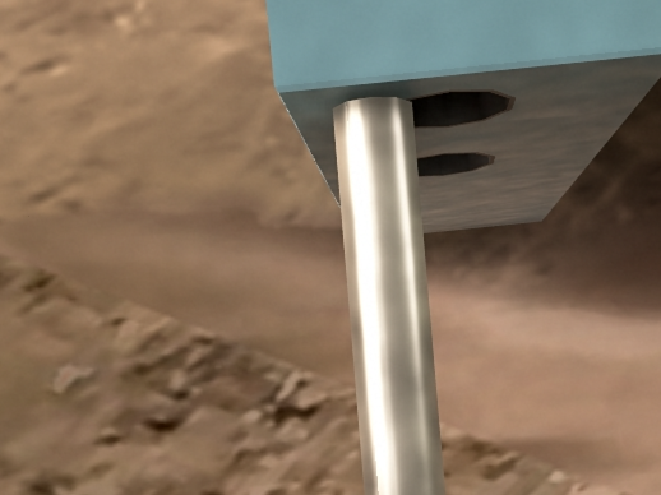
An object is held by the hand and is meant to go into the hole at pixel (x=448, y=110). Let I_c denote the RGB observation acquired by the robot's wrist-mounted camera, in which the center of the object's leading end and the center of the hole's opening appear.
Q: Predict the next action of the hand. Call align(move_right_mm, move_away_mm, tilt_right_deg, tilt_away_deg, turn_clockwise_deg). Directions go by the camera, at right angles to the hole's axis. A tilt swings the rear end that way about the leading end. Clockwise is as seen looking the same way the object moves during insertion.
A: align(8.4, 6.0, 1, 0, 0)

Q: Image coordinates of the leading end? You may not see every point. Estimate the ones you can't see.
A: (373, 108)

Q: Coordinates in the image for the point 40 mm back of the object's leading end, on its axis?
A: (403, 475)

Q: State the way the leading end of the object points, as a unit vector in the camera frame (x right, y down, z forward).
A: [-0.08, -1.00, 0.04]

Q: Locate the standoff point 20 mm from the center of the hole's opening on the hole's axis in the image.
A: (466, 281)

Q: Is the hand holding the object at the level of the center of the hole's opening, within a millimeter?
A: Yes

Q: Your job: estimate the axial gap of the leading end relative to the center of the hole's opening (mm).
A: 0.6 mm

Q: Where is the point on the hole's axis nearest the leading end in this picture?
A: (449, 115)

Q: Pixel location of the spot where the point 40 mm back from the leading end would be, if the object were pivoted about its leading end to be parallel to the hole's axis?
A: (410, 475)
